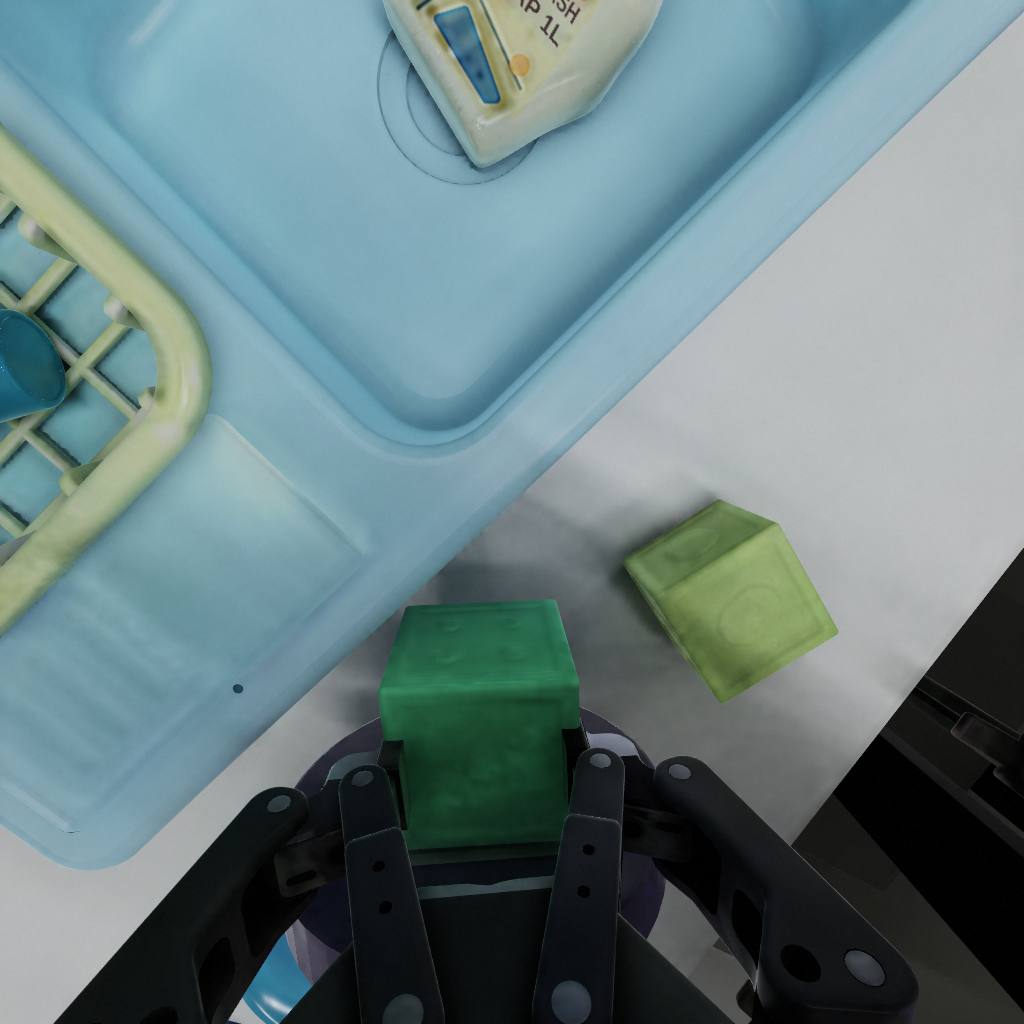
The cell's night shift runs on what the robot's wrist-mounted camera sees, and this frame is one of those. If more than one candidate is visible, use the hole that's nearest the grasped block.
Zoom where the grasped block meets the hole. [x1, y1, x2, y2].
[280, 560, 660, 940]
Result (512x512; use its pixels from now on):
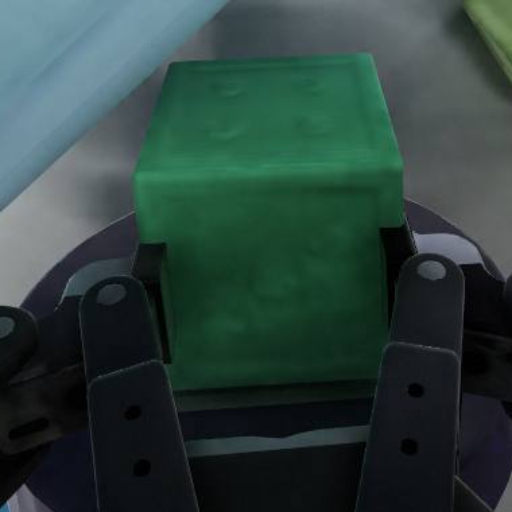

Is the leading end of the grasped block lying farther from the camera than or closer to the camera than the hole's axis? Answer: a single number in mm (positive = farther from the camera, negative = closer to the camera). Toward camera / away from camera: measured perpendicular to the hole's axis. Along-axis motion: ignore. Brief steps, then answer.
Leading end at (282, 297), hole at (261, 304)
Gap along the axis ≈ 4.6 mm
Pushed straight in, it lands at (283, 313)
Its miss has a component of 11.2 px closer to the camera
Scale that way ≈ 2.67 px/mm
Offset = 11.2 / 2.67 = 4.2 mm
Final answer: -4.2

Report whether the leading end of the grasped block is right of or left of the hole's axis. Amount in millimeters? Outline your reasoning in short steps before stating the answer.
Leading end at (282, 297), hole at (261, 304)
Gap along the axis ≈ 4.6 mm
Pushed straight in, it lands at (283, 313)
Its miss has a component of 21.1 px right
Scale that way ≈ 3.92 px/mm
Offset = 21.1 / 3.92 = 5.4 mm
Final answer: 5.4 mm right

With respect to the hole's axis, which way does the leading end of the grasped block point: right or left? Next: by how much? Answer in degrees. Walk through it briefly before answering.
Leading end at (282, 297)
50 mm back along its center line: (273, 119)
If it were straight, that would be at (269, 113)
The difference has a component of 3.3 px right
At about 4.23 px/mm, that's 3.3 / 4.23 = 0.8 mm
Its rear end leans asin(0.8 / 50) = 1° that way, so its leading end points left
Final answer: 1° left

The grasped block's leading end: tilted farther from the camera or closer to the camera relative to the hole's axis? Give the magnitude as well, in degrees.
4° farther

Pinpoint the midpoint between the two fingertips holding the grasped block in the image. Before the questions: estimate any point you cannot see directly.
(274, 194)

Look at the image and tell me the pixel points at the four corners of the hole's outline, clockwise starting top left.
(168, 246), (359, 233), (384, 381), (129, 400)

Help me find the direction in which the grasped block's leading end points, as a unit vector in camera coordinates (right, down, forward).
[0.03, 0.96, 0.26]

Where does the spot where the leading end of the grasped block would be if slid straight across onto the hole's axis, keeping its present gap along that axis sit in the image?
(260, 288)
